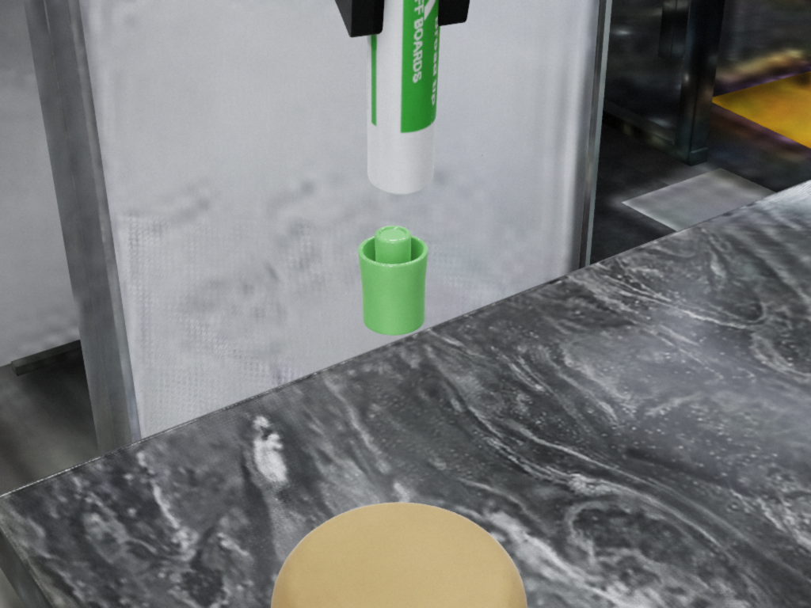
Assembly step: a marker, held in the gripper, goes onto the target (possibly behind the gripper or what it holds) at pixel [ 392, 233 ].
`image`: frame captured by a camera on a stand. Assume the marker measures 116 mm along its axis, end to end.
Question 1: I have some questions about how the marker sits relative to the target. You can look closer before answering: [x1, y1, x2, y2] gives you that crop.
[280, 20, 510, 250]
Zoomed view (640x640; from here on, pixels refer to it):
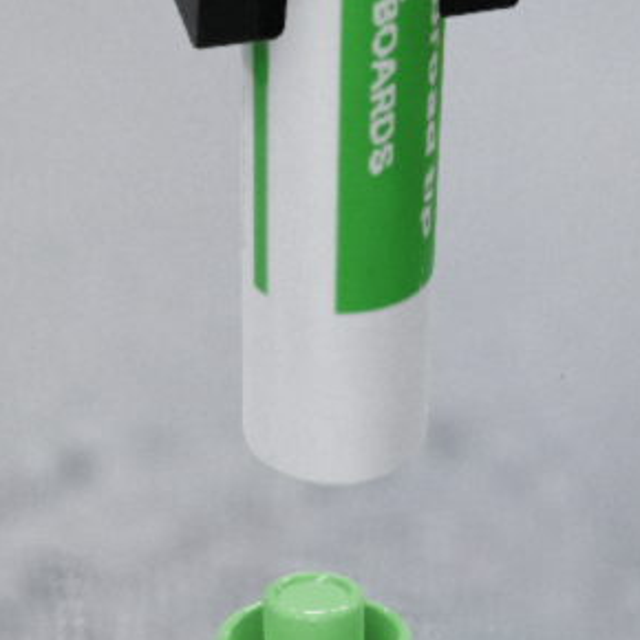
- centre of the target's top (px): [313, 592]
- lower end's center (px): [334, 434]
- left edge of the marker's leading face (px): [242, 433]
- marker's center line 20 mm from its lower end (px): [338, 251]
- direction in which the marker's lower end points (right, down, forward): [-0.02, 0.75, 0.67]
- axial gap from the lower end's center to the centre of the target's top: 16.8 mm
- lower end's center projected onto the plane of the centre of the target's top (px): [336, 595]
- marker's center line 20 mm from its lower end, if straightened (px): [332, 231]
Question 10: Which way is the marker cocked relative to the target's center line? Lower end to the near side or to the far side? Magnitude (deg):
11 degrees to the far side
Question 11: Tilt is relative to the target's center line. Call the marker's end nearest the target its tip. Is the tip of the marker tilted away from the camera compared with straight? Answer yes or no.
yes
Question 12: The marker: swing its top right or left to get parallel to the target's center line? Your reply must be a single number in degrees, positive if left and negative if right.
1
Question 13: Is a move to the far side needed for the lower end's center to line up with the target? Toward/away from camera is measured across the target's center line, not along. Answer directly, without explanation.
yes
